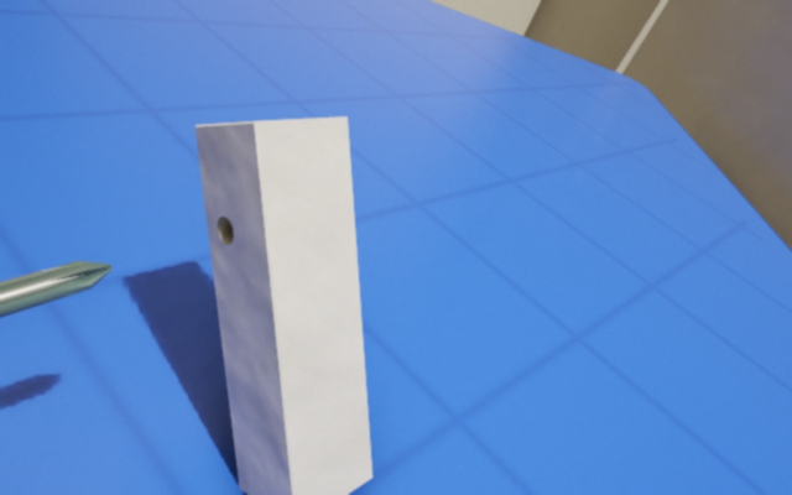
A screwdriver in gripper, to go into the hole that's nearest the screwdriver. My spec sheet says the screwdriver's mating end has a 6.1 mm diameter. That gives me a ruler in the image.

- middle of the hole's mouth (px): (225, 230)
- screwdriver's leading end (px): (110, 267)
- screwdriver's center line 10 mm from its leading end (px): (57, 283)
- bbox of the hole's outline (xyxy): [217, 216, 233, 245]
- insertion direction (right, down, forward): [0.67, -0.19, 0.71]
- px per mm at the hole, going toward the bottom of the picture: 4.2
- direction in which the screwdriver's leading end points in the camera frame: [0.70, -0.28, 0.65]
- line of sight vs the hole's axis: 60 degrees
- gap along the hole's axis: 28.0 mm
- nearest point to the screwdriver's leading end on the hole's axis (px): (104, 254)
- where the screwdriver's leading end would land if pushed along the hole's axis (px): (231, 241)

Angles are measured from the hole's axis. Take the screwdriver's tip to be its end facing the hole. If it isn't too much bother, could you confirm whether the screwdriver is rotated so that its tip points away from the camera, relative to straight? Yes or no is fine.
No

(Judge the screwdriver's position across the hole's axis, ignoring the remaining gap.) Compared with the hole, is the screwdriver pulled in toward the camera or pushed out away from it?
Pulled in

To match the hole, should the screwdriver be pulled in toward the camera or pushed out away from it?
Pushed out

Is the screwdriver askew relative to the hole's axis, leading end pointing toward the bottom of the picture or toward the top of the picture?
up

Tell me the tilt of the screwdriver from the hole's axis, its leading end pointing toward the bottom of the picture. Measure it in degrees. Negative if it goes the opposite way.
-5
